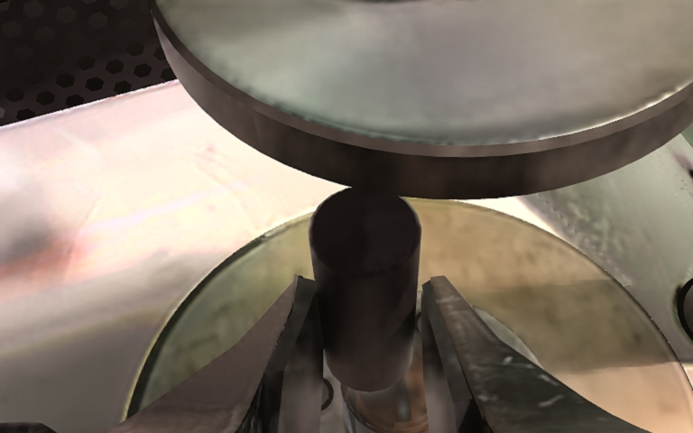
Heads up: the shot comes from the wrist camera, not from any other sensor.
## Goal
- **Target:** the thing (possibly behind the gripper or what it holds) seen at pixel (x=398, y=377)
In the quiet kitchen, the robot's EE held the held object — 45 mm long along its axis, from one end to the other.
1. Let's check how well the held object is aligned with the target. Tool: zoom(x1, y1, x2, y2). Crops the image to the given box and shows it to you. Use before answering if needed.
zoom(210, 143, 500, 433)
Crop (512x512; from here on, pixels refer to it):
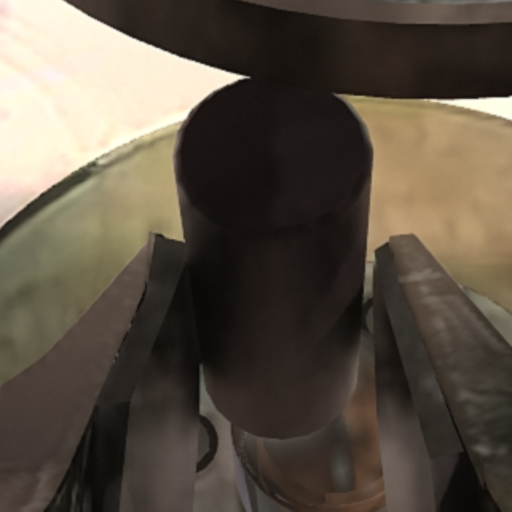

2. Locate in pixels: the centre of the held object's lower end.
(280, 368)

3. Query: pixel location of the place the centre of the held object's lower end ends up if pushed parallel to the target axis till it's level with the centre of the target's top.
(281, 390)

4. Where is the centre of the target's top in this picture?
(333, 413)

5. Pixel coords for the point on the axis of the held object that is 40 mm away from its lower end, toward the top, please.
(273, 178)

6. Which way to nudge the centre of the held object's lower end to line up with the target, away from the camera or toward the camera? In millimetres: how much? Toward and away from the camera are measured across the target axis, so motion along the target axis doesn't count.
toward, 2.9 mm

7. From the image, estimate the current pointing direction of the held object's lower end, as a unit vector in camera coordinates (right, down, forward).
[0.04, 0.58, 0.81]

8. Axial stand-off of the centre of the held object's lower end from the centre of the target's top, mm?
5.8 mm

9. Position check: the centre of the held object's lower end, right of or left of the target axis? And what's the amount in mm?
left, 6.2 mm

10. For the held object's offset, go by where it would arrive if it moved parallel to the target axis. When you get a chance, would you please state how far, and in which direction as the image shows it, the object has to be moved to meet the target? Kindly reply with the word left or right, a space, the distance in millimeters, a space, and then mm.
right 6.2 mm
